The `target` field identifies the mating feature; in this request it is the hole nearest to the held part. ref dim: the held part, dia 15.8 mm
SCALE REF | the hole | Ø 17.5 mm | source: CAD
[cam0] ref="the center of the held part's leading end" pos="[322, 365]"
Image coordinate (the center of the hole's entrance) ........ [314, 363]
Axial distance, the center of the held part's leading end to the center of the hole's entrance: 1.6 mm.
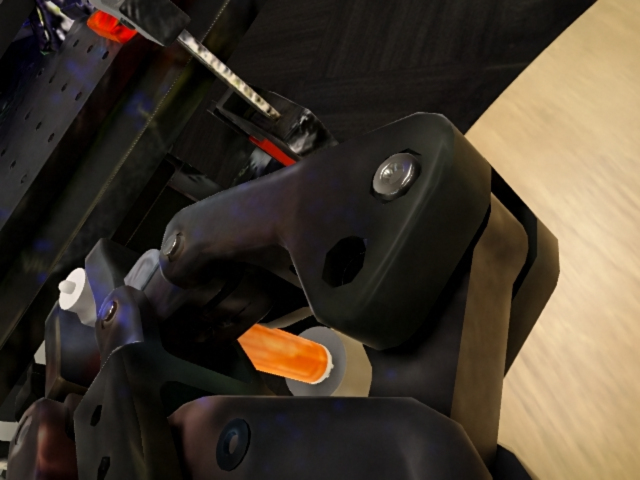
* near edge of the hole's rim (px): [330, 368]
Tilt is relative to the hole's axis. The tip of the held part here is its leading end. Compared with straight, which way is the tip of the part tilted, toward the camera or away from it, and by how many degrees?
Toward the camera, 1.9°
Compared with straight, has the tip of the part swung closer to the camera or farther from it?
closer
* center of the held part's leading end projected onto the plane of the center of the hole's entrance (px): [324, 366]
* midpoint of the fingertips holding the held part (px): [110, 293]
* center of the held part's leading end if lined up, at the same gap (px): [311, 362]
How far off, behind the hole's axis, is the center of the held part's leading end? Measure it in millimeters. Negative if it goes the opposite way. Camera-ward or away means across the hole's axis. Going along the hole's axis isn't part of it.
-5.5
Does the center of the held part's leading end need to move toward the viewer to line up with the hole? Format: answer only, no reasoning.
no
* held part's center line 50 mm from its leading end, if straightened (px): [240, 340]
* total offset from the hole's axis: 5.5 mm
